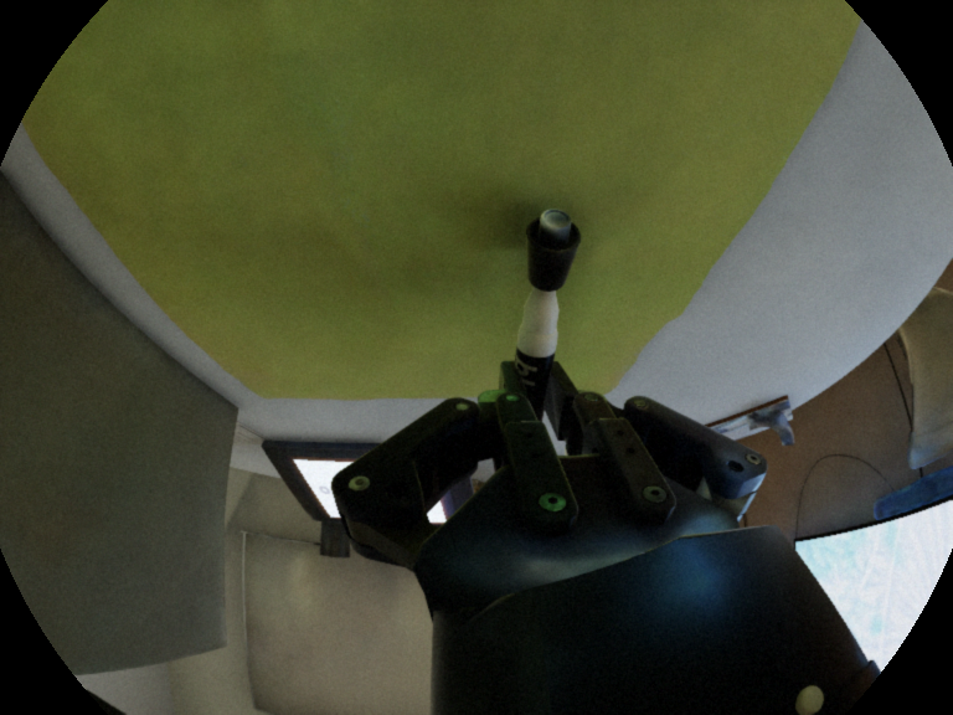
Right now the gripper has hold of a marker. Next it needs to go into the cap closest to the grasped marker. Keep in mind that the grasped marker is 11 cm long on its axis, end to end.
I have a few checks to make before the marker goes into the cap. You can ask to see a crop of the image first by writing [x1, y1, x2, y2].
[460, 230, 620, 390]
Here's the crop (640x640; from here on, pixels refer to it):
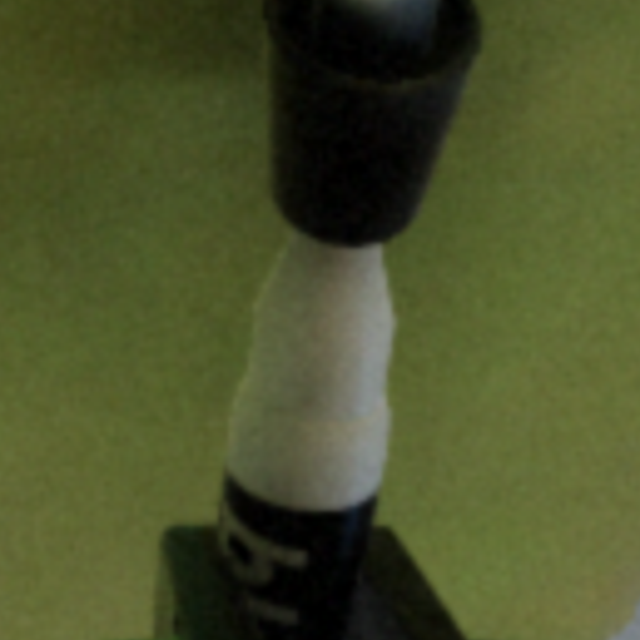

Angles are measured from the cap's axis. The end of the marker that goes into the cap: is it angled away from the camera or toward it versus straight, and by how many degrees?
Away from the camera, 28°

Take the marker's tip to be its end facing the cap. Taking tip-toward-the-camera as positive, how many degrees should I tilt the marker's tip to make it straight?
28 degrees

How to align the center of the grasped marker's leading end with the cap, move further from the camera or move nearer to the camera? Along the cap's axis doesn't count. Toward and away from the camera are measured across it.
further

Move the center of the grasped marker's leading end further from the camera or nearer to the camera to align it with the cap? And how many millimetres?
2.3 mm further
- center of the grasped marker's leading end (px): [336, 225]
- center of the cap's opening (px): [345, 186]
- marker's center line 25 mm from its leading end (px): [307, 437]
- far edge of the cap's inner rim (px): [354, 132]
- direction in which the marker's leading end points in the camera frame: [0.03, -0.81, -0.59]
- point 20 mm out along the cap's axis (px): [324, 303]
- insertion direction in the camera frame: [-0.05, -0.45, -0.89]
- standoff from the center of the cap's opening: 3.5 mm
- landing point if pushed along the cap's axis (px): [340, 203]
